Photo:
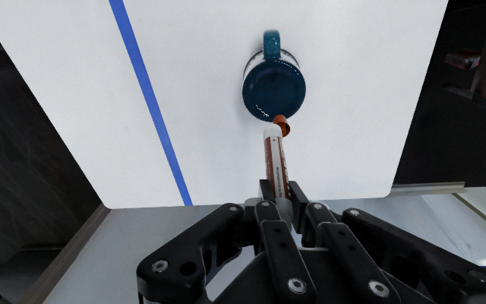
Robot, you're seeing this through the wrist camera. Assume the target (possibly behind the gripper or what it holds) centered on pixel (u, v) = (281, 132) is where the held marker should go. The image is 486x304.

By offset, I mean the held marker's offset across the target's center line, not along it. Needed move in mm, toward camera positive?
-8.3 mm
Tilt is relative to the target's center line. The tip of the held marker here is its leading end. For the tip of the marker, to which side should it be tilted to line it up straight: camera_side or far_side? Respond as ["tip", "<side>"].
["tip", "far_side"]
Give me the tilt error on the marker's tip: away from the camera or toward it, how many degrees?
Toward the camera, 13°
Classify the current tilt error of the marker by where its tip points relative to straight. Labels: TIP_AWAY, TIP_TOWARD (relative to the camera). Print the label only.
TIP_TOWARD
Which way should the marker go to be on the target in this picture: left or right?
right
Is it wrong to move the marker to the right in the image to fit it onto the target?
No
